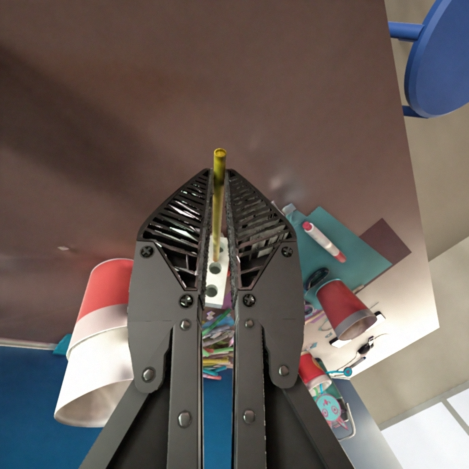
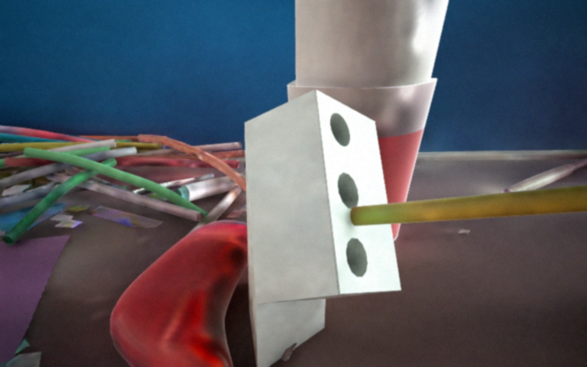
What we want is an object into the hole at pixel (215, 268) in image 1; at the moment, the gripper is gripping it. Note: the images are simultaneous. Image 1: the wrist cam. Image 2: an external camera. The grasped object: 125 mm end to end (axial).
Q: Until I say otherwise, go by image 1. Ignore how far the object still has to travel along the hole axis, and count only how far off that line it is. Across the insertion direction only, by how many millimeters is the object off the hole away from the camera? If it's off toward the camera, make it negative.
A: +8 mm

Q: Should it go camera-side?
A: Yes.

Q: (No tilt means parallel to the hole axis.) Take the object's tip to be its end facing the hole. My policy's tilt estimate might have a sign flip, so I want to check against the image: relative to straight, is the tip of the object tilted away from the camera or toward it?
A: The tip is tilted toward the camera.

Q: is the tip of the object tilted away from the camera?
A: no
